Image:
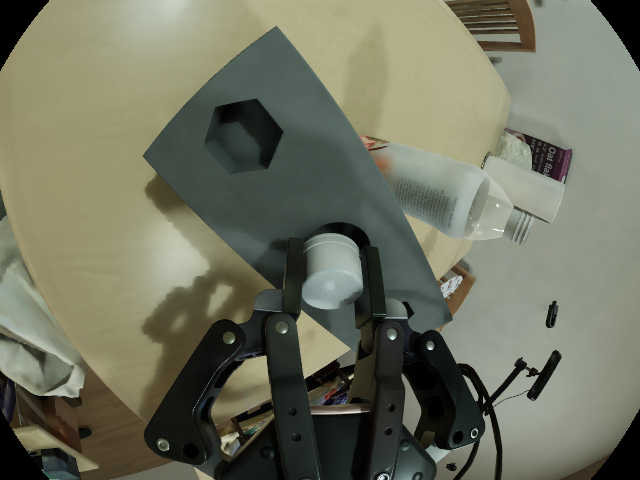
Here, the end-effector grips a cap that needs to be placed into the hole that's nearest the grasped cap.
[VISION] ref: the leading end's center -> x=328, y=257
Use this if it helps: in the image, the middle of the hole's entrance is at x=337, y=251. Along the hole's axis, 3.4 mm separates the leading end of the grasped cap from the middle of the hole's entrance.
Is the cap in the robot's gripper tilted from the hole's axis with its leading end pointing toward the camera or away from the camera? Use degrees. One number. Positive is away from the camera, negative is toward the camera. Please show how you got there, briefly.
If it were straight, the cap would be seen about 39° from end-on
It's seen about 44° from end-on
Its rear end leans 44 - 39 = 5° away from the camera, so its leading end points toward the camera
Answer: -5
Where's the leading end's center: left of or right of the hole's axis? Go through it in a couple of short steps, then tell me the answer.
Leading end at x=328, y=257, hole at x=337, y=251
Gap along the axis ≈ 3.4 mm
Pushed straight in, it lands at x=328, y=253
Its miss has a component of 9.2 px left
Scale that way ≈ 1.88 px/mm
Offset = 9.2 / 1.88 = 4.9 mm
Answer: Left
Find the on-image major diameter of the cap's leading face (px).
63
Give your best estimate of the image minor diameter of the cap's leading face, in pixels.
45
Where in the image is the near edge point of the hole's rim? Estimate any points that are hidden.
x=334, y=222
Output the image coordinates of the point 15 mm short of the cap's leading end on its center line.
x=330, y=278
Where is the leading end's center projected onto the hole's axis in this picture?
x=337, y=255
